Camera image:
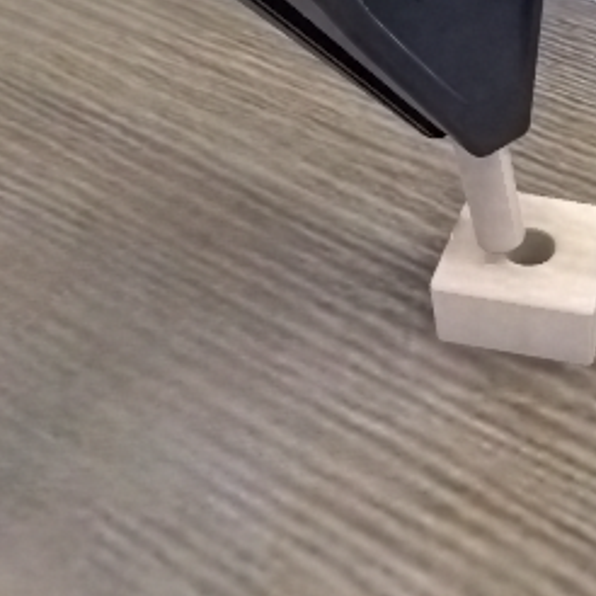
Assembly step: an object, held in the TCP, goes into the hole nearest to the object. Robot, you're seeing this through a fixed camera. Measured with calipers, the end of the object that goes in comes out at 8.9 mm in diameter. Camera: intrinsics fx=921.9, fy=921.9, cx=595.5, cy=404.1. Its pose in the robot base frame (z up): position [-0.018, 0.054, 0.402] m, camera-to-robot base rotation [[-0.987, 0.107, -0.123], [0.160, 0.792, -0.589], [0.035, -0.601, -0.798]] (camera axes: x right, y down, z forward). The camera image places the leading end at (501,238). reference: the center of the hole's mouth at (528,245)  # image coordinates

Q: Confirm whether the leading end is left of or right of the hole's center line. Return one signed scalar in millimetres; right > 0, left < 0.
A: -5
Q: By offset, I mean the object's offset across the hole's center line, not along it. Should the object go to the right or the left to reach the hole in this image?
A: The right
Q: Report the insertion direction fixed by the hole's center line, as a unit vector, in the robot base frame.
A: [0.00, 0.00, -1.00]
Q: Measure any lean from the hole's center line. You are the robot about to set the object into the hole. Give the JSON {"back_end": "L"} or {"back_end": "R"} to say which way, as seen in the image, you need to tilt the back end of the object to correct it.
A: {"back_end": "R"}
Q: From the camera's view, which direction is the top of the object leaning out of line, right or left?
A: Left
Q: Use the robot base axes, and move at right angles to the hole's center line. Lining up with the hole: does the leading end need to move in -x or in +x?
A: -x
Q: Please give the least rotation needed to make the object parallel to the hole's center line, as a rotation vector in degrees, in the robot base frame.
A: [-3, -7, 0]
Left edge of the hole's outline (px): (502,246)
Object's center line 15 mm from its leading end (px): (486,171)
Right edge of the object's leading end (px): (525,235)
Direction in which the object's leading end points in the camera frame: [0.09, 0.62, 0.78]
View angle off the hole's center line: 47°
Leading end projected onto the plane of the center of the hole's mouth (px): (502,252)
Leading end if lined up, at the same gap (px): (528,231)
